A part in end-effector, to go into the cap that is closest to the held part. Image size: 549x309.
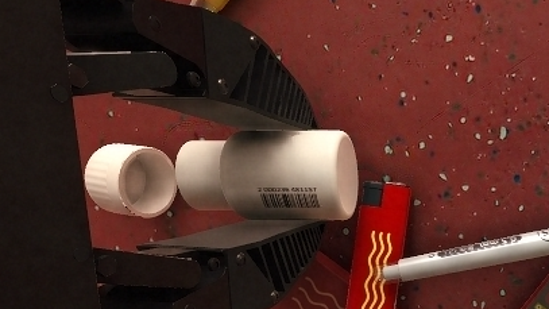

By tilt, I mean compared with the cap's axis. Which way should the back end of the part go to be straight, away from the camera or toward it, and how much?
Toward the camera, 7 degrees.
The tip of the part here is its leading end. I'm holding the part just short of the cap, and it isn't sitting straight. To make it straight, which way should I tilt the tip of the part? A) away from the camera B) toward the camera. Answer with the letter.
A
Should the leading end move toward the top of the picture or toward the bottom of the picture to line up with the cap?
down
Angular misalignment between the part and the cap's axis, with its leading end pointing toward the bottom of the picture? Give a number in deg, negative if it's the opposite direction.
+8
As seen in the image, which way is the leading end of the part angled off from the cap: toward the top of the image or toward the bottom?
bottom
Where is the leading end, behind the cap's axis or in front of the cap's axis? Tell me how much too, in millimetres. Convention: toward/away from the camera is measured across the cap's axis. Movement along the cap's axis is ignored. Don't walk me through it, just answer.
16 mm in front
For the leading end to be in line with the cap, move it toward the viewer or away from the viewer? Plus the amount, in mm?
16 mm away
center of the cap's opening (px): (150, 183)
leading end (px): (198, 176)
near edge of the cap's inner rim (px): (121, 179)
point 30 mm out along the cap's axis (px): (215, 192)
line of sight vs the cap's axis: 47°
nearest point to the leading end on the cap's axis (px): (225, 194)
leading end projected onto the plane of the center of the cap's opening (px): (116, 164)
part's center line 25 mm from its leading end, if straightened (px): (259, 184)
